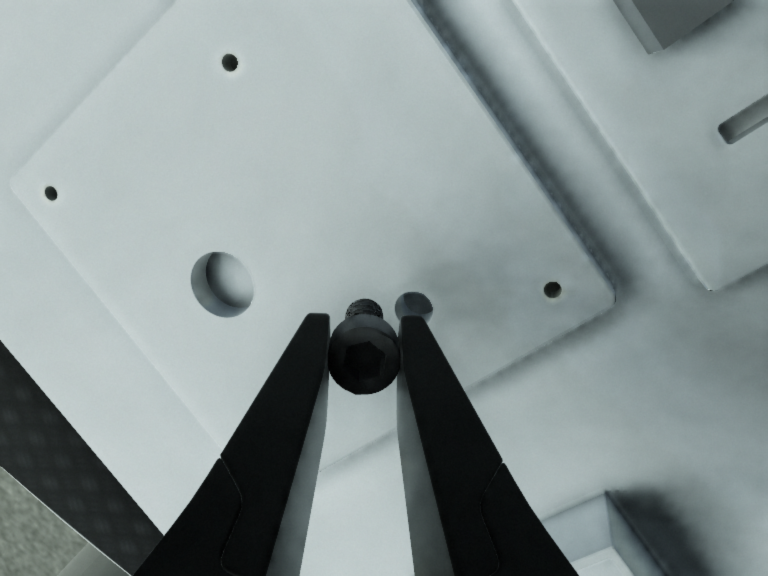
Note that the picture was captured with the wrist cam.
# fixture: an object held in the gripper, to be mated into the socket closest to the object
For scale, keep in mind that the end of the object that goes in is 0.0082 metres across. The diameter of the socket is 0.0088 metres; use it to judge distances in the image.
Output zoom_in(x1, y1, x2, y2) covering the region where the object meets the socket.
zoom_in(230, 200, 480, 450)
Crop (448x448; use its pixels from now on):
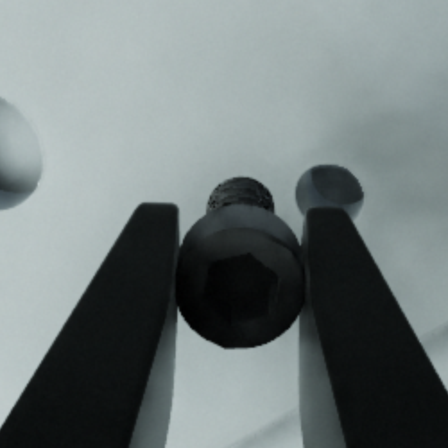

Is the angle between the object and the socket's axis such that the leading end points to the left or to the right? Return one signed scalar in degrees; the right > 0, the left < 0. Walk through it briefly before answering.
Leading end at (240, 208)
20 mm back along its center line: (240, 262)
If it were straight, that would be at (190, 273)
The difference has a component of 48.8 px to the right
At about 9.18 px/mm, that's 48.8 / 9.18 = 5.3 mm
Its tail end leans asin(5.3 / 20) = 15° that way, so its leading end points to the left
Answer: -15

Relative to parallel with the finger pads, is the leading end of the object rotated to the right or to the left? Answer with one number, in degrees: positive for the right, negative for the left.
0

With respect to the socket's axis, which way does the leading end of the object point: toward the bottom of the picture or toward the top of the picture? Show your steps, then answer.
Leading end at (240, 208)
20 mm back along its center line: (240, 262)
If it were straight, that would be at (190, 273)
The difference has a component of 12.8 px toward the top of the picture
At about 8.76 px/mm, that's 12.8 / 8.76 = 1.5 mm
Its tail end leans asin(1.5 / 20) = 4° that way, so its leading end points toward the bottom of the picture
Answer: Down

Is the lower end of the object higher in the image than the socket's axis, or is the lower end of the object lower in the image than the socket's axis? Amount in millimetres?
2.0 mm higher
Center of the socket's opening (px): (329, 197)
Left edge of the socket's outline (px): (296, 194)
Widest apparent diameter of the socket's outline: 68 px
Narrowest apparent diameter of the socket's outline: 62 px
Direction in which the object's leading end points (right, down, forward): [-0.03, -0.24, 0.97]
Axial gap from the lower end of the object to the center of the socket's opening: 11.8 mm
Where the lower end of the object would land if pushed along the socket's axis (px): (264, 177)
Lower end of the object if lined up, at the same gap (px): (310, 229)
